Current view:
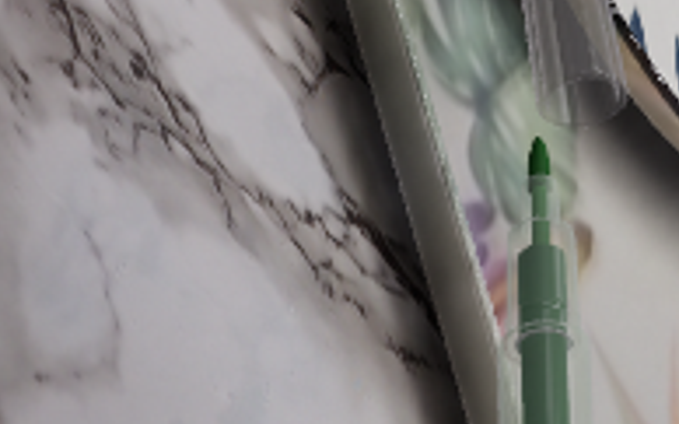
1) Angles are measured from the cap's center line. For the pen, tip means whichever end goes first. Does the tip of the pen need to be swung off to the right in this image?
No.

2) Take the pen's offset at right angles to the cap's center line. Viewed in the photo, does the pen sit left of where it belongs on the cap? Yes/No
Yes
